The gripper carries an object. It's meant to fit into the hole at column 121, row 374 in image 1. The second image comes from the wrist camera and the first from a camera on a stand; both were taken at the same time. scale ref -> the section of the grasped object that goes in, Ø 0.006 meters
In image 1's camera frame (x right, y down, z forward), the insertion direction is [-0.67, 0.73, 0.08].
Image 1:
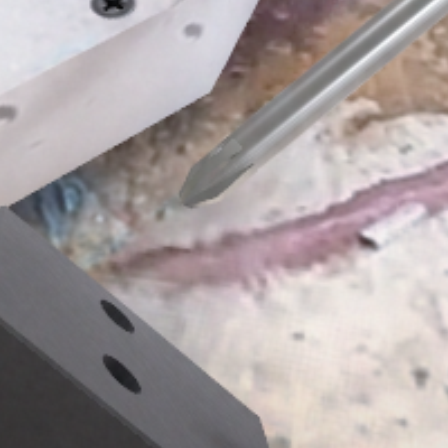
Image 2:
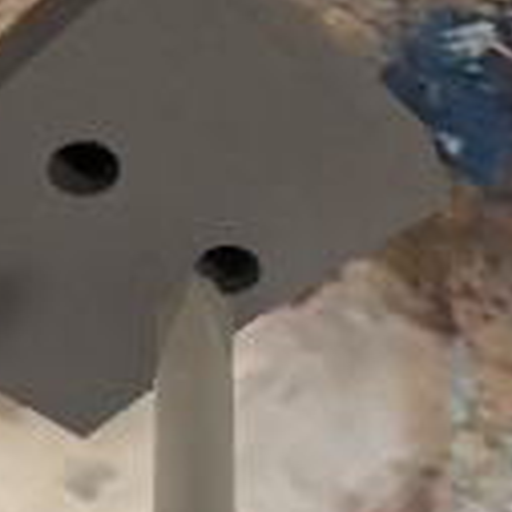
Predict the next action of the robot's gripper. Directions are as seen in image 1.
Tilt the object's tail end 7.2° left and 12.6° toward the camera, pivoting on its leading end. Move the object 9 mm right and 4 mm toward the camera. Then push it straight in.
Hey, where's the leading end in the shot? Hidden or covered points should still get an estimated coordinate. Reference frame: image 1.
(183, 202)
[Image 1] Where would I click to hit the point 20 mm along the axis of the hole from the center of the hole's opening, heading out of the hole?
(230, 258)
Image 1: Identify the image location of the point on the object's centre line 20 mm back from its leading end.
(302, 104)
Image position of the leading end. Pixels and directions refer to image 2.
(195, 278)
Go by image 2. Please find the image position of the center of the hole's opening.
(83, 169)
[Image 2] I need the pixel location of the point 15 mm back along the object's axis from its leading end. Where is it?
(194, 425)
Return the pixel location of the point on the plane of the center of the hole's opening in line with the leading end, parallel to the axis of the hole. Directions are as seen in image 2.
(193, 158)
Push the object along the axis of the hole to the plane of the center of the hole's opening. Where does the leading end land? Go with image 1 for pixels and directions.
(76, 317)
